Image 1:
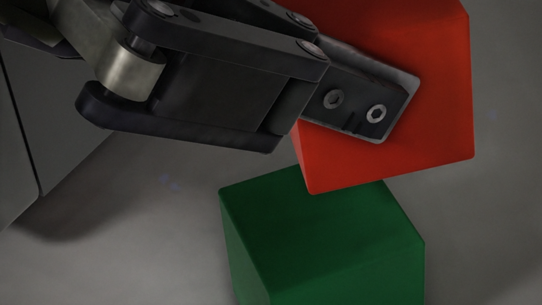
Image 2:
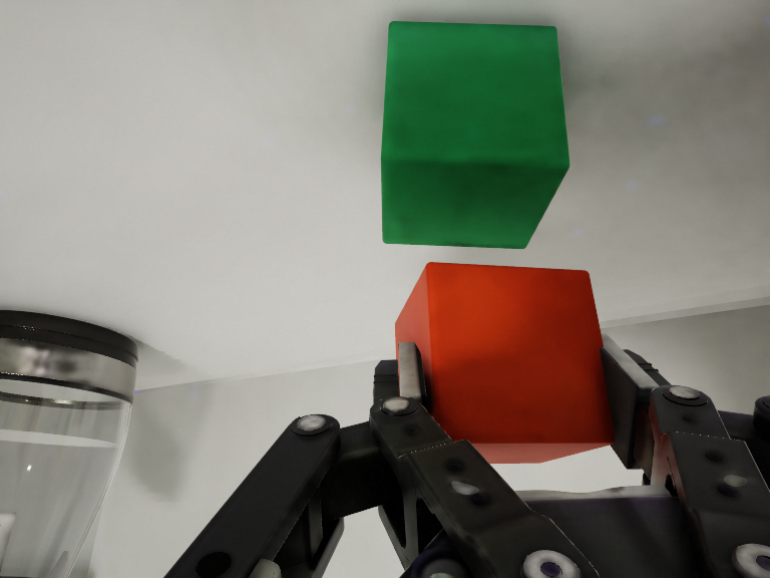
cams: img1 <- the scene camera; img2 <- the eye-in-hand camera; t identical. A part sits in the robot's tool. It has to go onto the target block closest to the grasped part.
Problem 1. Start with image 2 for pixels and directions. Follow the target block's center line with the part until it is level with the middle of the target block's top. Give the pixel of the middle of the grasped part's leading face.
(480, 246)
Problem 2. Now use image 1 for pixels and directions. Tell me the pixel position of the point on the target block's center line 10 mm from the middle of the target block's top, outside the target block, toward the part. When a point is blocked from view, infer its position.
(315, 190)
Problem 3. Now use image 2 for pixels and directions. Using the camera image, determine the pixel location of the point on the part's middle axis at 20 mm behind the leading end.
(488, 356)
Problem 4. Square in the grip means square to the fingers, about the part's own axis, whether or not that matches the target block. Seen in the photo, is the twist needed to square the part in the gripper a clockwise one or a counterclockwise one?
It's a counterclockwise twist.
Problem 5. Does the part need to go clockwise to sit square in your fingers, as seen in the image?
No
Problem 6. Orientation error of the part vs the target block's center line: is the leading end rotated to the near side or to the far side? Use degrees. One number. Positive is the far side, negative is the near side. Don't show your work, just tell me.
1
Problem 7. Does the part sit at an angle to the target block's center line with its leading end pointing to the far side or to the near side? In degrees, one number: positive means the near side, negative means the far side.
-1
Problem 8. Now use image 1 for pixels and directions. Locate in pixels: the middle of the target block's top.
(317, 214)
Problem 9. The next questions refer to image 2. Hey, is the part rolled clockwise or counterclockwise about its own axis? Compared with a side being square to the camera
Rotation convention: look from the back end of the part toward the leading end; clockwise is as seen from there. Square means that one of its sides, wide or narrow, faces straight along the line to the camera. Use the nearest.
Clockwise
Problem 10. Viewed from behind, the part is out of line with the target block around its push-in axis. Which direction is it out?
Clockwise
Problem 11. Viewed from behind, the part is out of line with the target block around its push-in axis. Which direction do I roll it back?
Counterclockwise
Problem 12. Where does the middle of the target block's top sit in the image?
(463, 211)
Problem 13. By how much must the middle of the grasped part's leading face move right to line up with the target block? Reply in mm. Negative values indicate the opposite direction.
-5
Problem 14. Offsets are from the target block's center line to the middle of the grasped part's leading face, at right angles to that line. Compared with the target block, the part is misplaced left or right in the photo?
Right
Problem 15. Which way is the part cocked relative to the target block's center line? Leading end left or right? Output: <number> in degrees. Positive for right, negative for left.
-5
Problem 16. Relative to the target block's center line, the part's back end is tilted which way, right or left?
Right
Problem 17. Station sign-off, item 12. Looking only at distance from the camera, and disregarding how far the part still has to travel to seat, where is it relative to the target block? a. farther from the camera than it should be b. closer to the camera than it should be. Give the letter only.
a
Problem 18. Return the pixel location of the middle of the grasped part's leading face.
(481, 297)
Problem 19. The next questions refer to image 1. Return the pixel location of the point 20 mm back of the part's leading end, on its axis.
(366, 75)
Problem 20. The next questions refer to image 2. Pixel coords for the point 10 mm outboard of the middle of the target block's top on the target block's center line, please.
(463, 241)
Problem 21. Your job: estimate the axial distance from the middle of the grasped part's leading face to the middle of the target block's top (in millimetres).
19
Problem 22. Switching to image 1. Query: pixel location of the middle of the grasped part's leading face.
(372, 129)
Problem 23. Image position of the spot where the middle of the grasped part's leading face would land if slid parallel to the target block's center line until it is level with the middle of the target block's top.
(373, 173)
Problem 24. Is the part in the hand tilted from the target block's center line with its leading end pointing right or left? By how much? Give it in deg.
4° right
